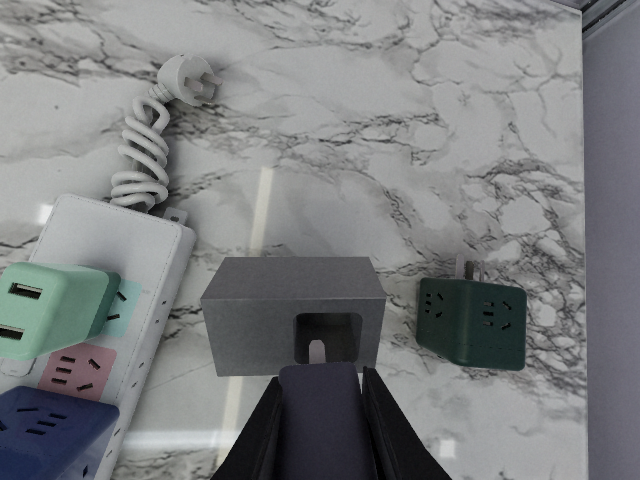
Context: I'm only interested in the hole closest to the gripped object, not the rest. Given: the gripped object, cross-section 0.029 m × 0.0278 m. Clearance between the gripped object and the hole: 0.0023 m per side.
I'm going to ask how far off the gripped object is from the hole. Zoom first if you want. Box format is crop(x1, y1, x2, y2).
crop(170, 150, 500, 480)
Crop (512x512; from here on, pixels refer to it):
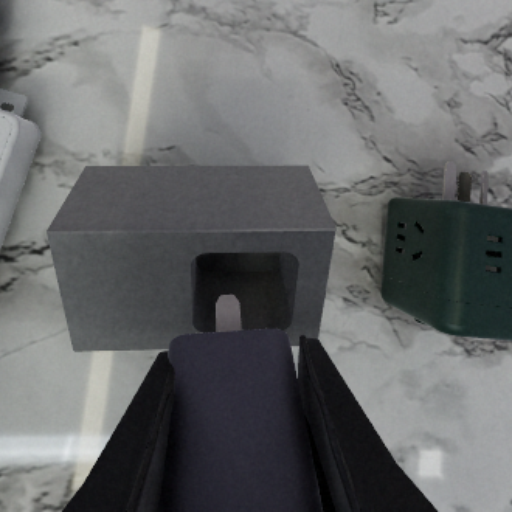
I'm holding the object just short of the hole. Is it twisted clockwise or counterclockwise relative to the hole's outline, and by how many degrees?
Counterclockwise, 3 degrees.
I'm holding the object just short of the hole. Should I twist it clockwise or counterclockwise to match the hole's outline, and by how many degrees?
Clockwise, 3 degrees.
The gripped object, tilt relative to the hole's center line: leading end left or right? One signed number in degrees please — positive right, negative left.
0
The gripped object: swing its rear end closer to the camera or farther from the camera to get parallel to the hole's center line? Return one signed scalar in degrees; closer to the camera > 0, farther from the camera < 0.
+4
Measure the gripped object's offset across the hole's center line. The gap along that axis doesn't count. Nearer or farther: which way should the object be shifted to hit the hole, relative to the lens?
Farther
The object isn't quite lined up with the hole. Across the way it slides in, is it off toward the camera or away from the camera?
toward
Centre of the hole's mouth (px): [243, 294]
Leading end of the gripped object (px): [228, 311]
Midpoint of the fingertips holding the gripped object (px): [231, 368]
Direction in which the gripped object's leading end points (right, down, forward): [-0.05, -0.48, 0.87]
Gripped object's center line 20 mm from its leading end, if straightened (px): [230, 382]
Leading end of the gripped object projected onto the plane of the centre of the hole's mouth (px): [226, 280]
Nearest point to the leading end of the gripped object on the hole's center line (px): [246, 326]
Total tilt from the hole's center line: 4°
